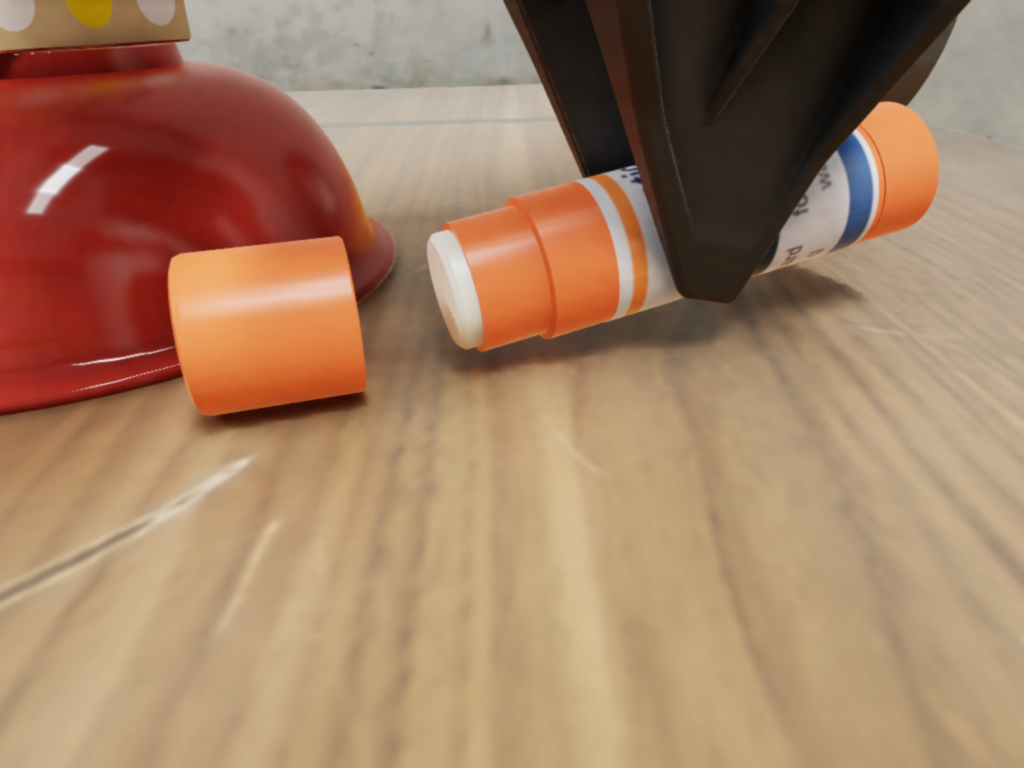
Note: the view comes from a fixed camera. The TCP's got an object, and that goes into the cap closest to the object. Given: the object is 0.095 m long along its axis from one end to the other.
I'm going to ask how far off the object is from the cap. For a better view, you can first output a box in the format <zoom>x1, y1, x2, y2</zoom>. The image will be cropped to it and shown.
<zoom>240, 0, 690, 450</zoom>
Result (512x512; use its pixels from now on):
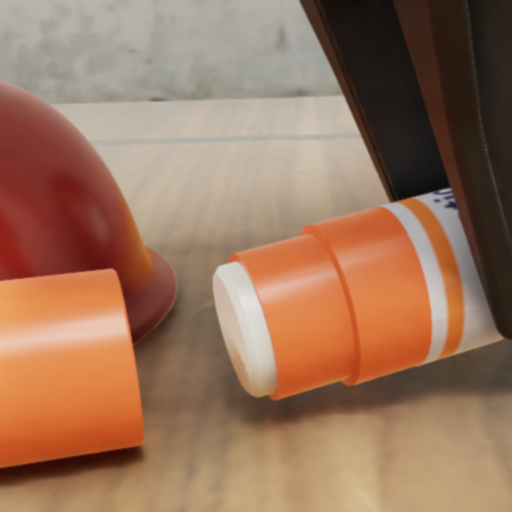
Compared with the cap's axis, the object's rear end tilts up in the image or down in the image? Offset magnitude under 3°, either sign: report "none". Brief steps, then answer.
Leading end at (231, 334)
30 mm back along its center line: (408, 284)
If it were straight, that would be at (411, 310)
The difference has a component of 26.5 px up in the image
At about 6.23 px/mm, that's 26.5 / 6.23 = 4.3 mm
Its rear end leans asin(4.3 / 30) = 8° that way, so its leading end points down in the image
Answer: Up
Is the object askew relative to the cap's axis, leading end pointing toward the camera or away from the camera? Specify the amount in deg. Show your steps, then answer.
Leading end at (231, 334)
30 mm back along its center line: (408, 284)
If it were straight, that would be at (411, 310)
The difference has a component of 2.3 px toward the camera
At about 2.48 px/mm, that's 2.3 / 2.48 = 0.9 mm
Its rear end leans asin(0.9 / 30) = 2° that way, so its leading end points away from the camera
Answer: Away, 2°
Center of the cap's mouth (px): (128, 358)
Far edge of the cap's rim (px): (123, 358)
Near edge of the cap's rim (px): (134, 357)
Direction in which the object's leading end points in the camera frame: [-0.93, 0.30, -0.21]
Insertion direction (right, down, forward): [-0.95, 0.16, -0.26]
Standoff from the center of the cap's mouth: 16.1 mm
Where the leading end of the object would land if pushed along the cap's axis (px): (126, 348)
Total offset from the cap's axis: 1.9 mm
